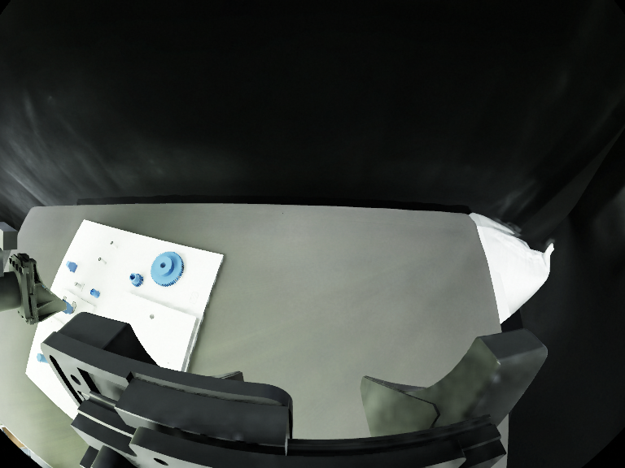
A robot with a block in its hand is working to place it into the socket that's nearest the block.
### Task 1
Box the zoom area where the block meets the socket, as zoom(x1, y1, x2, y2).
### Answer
zoom(30, 270, 130, 370)
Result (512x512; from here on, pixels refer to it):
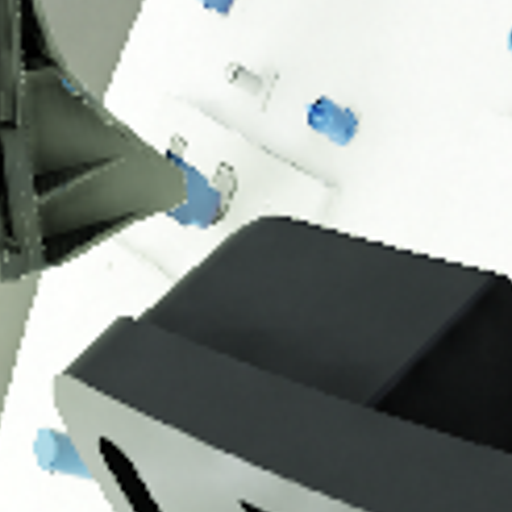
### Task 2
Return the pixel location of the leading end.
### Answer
(210, 209)
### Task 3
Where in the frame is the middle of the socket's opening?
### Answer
(219, 195)
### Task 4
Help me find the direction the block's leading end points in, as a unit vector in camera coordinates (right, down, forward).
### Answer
[0.02, 0.59, 0.80]
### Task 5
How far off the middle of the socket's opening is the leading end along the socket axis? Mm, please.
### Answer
6.7 mm
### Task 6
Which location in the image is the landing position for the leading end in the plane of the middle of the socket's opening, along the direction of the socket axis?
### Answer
(221, 215)
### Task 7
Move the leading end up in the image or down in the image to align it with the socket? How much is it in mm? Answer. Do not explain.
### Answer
6.8 mm up
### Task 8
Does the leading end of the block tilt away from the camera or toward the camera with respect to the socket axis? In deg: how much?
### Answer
Can't tell exactly from this view: somewhere between 14 degrees toward and 17 degrees away. I'd look again from closer, or from another side.
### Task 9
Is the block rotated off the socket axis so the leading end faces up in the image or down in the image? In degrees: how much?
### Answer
Can't tell exactly from this view: somewhere between 16 degrees up and 15 degrees down. A closer look or another angle would help.
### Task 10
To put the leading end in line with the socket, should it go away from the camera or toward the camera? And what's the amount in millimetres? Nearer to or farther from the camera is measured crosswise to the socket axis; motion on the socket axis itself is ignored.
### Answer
Hard to tell from this view: probably between 1.0 mm toward and 10.0 mm away. A closer look or another angle would help.
